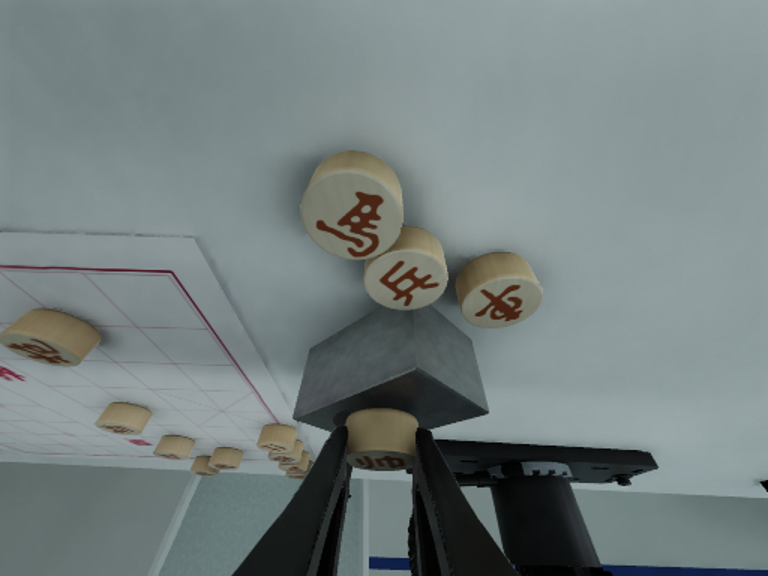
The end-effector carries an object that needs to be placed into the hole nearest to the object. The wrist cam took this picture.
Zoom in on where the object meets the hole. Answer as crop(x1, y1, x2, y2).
crop(310, 310, 520, 520)
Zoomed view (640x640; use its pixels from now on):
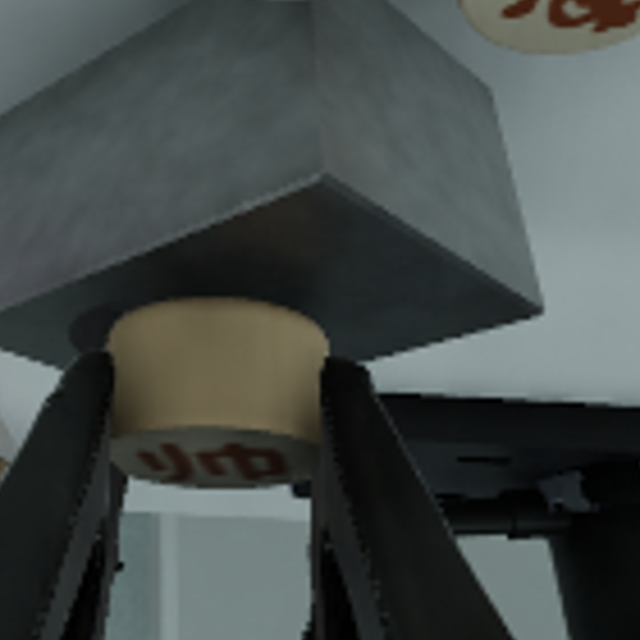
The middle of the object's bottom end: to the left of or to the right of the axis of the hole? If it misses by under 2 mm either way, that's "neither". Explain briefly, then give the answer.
Leading end at (218, 335), hole at (181, 341)
Gap along the axis ≈ 4.0 mm
Pushed straight in, it lands at (219, 300)
Its miss has a component of 36.2 px right
Scale that way ≈ 8.13 px/mm
Offset = 36.2 / 8.13 = 4.5 mm
Answer: right
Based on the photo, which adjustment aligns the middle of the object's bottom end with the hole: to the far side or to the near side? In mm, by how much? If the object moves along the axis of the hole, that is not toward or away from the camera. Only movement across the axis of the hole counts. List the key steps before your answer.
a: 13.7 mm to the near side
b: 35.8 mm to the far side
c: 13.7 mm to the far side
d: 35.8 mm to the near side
Leading end at (218, 335), hole at (181, 341)
Gap along the axis ≈ 4.0 mm
Pushed straight in, it lands at (219, 300)
Its miss has a component of 42.2 px to the near side
Scale that way ≈ 3.09 px/mm
Offset = 42.2 / 3.09 = 13.7 mm
Answer: c
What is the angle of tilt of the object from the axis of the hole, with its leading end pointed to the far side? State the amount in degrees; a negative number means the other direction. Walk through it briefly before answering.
If it were straight, the object would be seen about 71° from end-on
It's seen about 71° from end-on
Its back end leans 71 - 71 = 0°
Answer: 0
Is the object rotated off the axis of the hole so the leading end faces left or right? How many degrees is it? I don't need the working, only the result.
0°
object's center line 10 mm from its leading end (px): (215, 435)
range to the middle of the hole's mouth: 11.9 cm
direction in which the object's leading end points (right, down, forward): [0.02, -0.71, 0.71]
